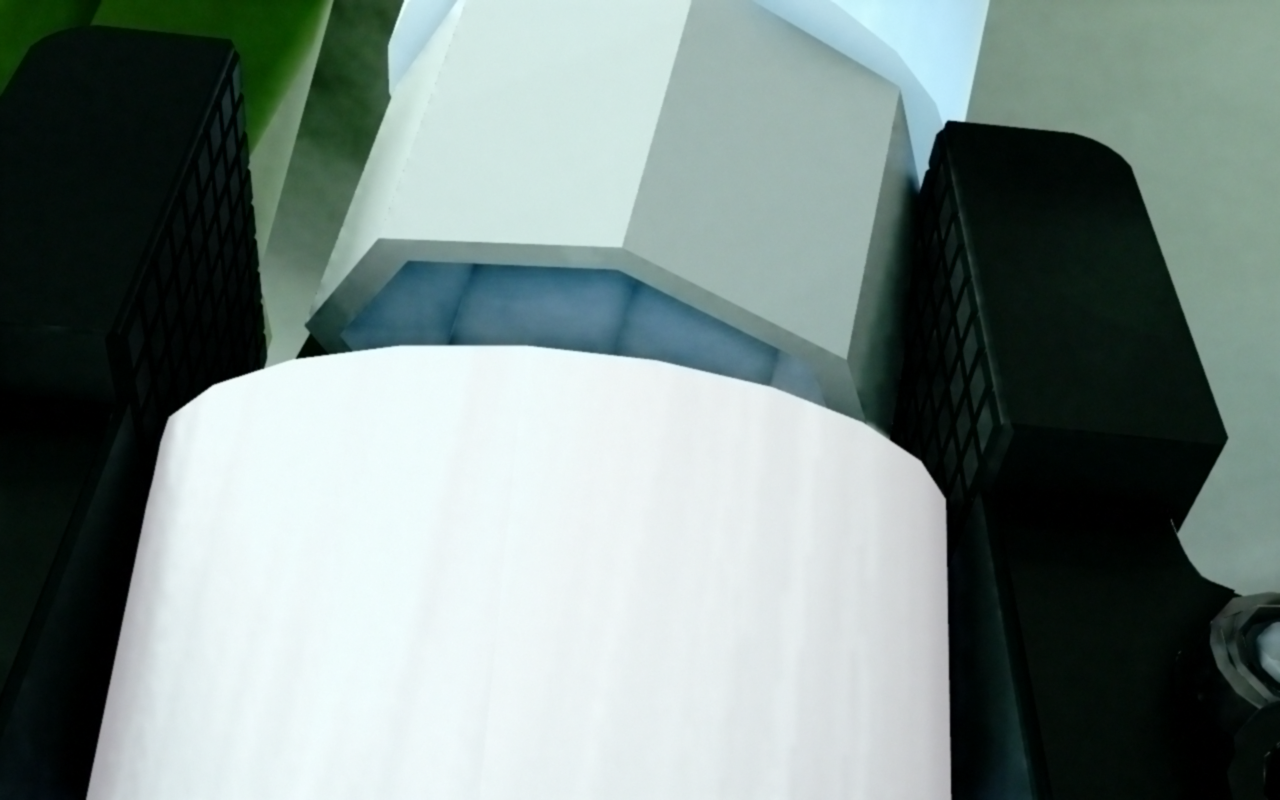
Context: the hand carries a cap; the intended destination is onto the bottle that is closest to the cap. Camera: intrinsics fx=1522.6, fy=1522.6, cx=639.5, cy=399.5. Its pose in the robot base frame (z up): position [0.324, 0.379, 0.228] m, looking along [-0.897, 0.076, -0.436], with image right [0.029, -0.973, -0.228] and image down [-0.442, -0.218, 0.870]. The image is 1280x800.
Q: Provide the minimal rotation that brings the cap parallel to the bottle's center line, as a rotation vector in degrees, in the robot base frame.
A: [-10, 3, 0]

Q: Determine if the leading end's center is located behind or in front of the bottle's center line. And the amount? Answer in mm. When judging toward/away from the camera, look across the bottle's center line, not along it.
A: in front, 1.6 mm

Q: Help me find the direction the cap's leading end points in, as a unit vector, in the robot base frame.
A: [0.05, 0.17, -0.98]

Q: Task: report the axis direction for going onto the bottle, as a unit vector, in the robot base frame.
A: [0.00, 0.00, -1.00]

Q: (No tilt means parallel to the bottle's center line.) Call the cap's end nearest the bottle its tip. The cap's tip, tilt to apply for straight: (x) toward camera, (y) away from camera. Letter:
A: y

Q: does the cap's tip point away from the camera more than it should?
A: no

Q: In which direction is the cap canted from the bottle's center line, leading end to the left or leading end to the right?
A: left

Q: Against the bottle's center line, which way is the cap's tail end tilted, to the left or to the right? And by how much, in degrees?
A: right, 9.9°

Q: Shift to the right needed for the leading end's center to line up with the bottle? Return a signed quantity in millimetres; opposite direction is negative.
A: 0.4

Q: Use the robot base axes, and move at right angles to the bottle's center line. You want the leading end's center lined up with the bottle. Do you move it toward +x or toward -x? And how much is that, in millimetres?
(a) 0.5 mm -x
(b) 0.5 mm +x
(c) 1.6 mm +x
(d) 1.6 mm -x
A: d
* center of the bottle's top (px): (594, 401)
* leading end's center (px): (554, 510)
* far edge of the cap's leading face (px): (525, 609)
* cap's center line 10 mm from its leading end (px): (530, 770)
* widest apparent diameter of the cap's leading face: 790 px
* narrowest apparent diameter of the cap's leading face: 263 px
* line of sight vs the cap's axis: 71.2°
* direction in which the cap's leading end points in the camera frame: [0.06, -0.92, 0.39]
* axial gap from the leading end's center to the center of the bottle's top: 5.7 mm
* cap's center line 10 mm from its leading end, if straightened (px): (484, 760)
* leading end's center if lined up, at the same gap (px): (559, 526)
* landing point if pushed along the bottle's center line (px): (590, 382)
